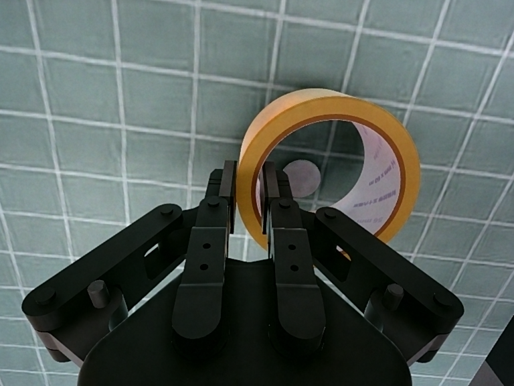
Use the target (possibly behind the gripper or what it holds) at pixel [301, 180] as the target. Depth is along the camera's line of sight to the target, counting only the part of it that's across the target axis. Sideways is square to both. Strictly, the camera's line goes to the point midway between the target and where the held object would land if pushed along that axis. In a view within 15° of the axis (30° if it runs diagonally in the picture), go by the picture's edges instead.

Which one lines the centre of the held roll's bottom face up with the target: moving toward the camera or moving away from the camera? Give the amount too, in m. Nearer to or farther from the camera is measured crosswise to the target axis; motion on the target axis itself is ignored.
away, 0.0119 m
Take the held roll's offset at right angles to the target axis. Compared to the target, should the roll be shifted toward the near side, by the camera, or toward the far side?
Toward the far side, 11.9 mm.
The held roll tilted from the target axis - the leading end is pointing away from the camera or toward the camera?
away
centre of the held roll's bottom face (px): (309, 161)
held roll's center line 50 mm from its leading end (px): (326, 189)
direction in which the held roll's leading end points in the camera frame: [-0.01, -0.38, 0.92]
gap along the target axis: 0.0032 m
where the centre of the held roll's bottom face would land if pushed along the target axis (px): (309, 160)
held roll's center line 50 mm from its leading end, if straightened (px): (326, 195)
